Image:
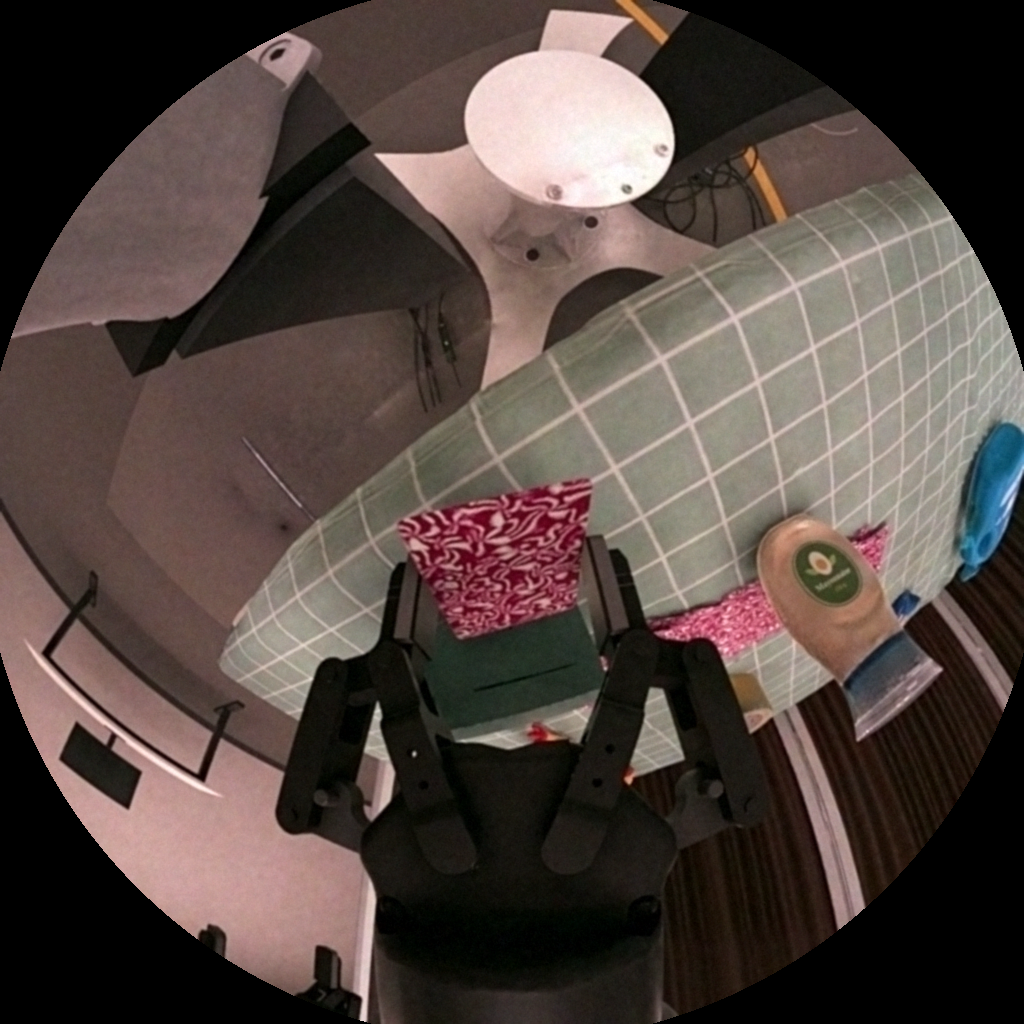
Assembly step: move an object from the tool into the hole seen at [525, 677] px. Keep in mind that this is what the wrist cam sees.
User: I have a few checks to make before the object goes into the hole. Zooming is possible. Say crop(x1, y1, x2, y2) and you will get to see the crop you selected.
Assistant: crop(350, 430, 710, 790)
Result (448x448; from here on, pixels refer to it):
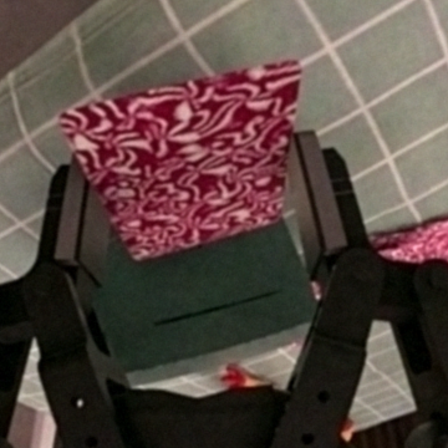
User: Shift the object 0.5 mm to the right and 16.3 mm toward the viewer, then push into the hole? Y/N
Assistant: Yes. It's already straight, so go ahead.
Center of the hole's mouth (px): (218, 307)
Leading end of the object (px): (208, 241)
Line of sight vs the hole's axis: 16°
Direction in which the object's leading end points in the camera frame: [0.08, 0.64, 0.76]
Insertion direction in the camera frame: [0.07, 0.67, 0.74]
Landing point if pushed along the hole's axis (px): (212, 273)
